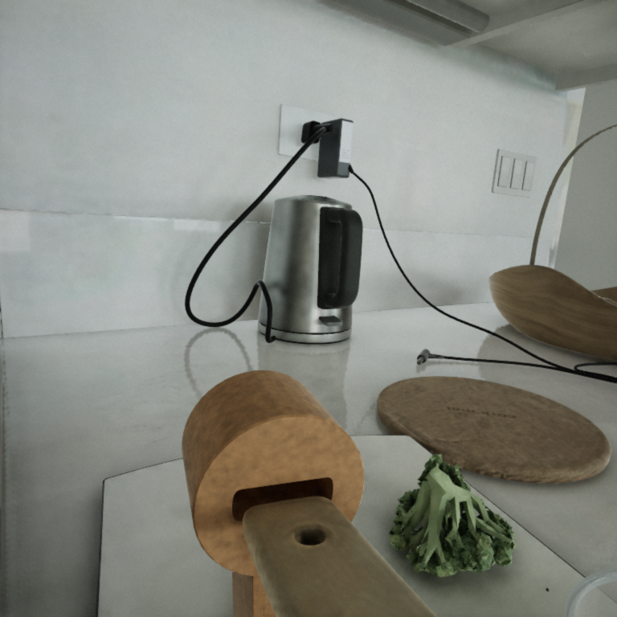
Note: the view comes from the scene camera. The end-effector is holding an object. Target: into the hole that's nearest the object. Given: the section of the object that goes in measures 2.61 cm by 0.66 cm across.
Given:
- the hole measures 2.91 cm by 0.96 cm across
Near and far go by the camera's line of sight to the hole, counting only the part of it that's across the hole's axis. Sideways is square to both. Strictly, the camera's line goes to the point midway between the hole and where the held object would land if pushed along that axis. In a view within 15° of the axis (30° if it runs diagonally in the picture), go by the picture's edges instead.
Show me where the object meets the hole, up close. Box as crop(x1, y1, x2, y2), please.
crop(150, 377, 390, 617)
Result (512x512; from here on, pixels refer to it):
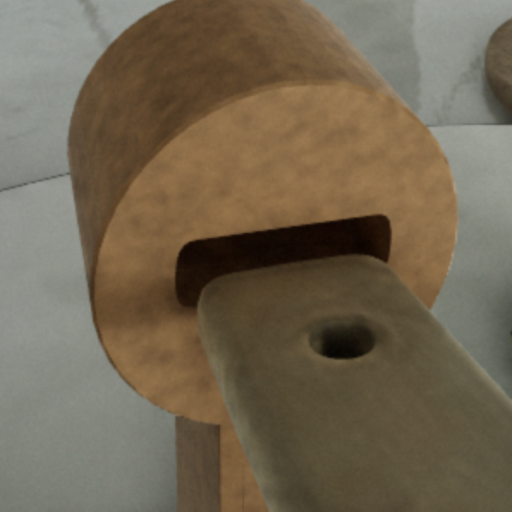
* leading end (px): [286, 282]
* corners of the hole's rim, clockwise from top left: [176, 242], [393, 212], [388, 275], [173, 310]
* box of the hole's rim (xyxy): [173, 212, 393, 310]
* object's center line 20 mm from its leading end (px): [341, 367]
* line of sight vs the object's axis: 32 deg
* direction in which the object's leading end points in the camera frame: [-0.35, -0.06, 0.93]
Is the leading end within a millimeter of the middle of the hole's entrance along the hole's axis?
yes
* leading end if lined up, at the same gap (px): [288, 262]
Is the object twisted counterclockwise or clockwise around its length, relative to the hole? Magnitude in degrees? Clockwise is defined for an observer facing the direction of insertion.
0 deg
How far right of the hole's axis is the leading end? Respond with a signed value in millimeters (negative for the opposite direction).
-1
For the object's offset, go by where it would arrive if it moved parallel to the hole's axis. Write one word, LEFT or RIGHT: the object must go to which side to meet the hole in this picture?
RIGHT
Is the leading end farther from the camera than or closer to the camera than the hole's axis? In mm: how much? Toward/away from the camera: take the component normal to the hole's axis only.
2 mm farther
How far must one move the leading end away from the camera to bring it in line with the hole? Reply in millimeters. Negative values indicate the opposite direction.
-2
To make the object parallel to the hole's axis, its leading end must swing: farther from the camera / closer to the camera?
closer
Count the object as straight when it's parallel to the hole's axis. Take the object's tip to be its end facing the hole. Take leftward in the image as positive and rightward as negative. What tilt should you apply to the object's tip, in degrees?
-5°
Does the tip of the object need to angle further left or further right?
Further right
